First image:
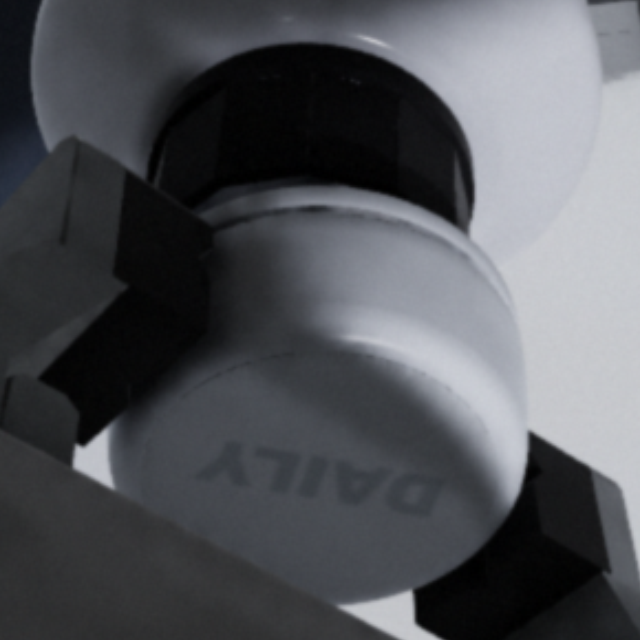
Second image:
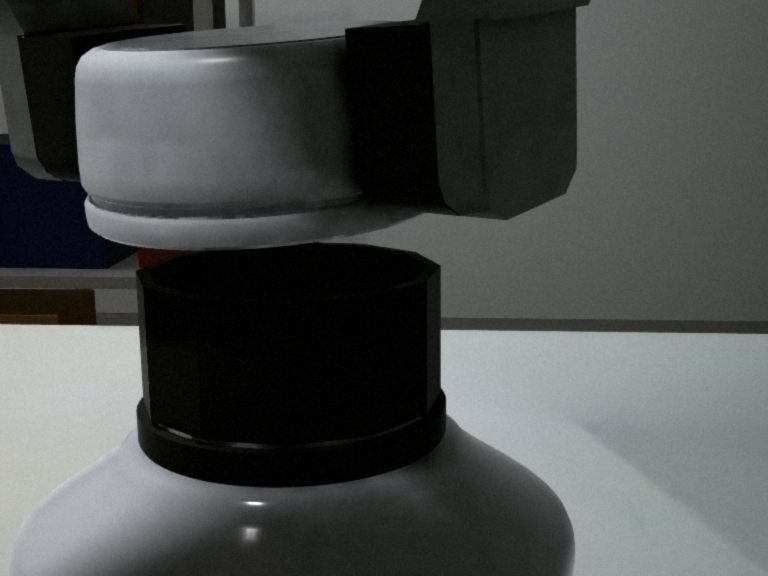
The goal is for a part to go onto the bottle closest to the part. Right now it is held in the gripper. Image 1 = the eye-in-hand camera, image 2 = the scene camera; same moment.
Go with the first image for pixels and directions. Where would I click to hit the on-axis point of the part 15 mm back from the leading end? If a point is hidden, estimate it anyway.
(319, 455)
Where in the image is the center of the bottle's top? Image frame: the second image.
(288, 267)
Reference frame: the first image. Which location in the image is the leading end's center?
(317, 347)
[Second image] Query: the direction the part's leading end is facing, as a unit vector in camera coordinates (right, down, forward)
[0.07, 0.96, 0.28]
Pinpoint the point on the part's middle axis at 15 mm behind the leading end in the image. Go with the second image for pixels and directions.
(257, 70)
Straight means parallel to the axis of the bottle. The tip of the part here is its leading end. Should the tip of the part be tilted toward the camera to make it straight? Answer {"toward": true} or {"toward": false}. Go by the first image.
{"toward": true}
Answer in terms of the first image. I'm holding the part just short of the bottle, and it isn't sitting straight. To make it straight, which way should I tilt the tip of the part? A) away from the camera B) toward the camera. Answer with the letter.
B
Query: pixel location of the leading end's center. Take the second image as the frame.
(270, 205)
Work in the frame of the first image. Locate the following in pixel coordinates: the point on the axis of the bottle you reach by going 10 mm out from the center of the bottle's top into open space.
(297, 366)
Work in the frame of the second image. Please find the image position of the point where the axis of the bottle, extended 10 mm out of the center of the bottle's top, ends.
(286, 180)
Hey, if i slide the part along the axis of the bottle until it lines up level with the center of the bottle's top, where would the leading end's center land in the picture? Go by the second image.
(272, 267)
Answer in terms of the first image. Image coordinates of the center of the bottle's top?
(303, 296)
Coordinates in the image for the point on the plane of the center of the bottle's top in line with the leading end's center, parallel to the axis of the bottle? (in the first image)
(321, 298)
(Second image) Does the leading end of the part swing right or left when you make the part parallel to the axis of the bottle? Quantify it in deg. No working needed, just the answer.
Left, 4°
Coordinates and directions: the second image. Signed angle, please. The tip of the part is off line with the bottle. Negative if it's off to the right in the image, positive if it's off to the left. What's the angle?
-4°
